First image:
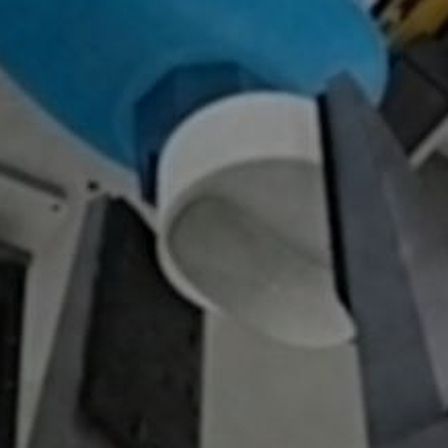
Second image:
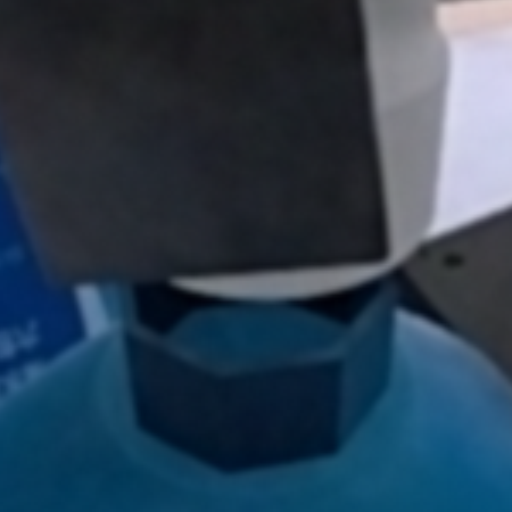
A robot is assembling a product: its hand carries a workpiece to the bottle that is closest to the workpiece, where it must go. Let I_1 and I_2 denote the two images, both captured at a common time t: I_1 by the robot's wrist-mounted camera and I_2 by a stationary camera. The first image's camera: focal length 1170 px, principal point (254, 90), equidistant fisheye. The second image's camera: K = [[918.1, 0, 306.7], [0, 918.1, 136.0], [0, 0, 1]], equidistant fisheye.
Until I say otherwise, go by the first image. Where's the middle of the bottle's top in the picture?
(214, 171)
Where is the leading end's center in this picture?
(260, 173)
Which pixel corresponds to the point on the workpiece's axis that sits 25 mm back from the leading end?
(275, 290)
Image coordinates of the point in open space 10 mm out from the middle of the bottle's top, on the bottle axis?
(218, 214)
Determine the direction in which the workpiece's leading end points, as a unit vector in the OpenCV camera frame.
[-0.08, -0.60, 0.80]
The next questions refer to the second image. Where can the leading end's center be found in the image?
(270, 193)
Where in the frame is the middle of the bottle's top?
(251, 275)
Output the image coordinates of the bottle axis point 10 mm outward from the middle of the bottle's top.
(249, 183)
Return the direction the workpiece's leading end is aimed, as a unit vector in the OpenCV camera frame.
[0.01, 0.87, 0.49]
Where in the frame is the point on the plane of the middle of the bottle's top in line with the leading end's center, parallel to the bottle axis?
(271, 229)
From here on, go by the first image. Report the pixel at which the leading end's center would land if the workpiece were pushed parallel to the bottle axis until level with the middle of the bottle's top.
(258, 156)
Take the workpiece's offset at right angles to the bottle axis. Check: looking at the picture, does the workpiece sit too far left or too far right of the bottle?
Too far right
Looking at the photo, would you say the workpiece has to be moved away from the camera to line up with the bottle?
Yes
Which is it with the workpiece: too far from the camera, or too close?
Too close to the camera, 2.2 mm.
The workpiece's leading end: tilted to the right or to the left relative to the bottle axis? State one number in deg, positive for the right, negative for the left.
1
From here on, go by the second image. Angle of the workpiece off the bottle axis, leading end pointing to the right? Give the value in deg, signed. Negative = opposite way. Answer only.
1
